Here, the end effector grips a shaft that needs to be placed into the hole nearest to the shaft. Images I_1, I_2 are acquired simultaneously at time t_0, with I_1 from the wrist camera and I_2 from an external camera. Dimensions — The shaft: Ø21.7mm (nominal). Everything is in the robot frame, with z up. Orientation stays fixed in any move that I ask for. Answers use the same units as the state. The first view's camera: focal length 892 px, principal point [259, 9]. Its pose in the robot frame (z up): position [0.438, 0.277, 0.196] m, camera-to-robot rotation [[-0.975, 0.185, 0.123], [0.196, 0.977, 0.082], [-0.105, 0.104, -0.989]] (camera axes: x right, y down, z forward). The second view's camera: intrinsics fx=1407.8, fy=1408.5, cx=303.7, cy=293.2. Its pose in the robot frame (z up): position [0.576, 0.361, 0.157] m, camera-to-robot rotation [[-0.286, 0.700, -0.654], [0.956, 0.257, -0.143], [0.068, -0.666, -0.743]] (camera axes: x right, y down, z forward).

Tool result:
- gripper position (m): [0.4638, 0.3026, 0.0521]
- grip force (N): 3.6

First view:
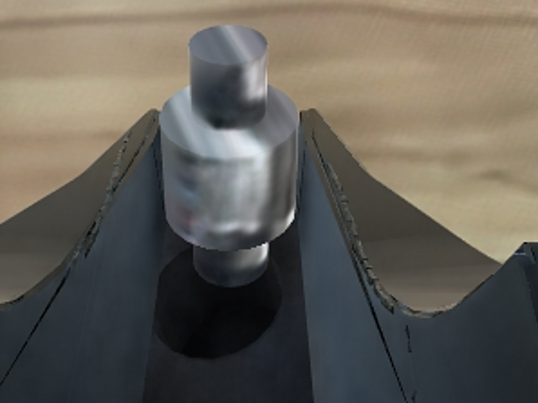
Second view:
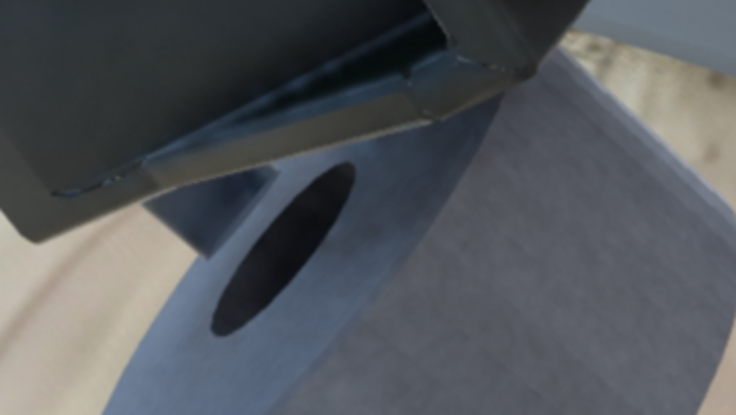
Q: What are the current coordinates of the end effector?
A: [0.4638, 0.3026, 0.0521]

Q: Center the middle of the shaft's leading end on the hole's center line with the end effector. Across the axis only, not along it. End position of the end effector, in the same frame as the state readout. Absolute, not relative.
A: [0.4675, 0.3045, 0.0552]
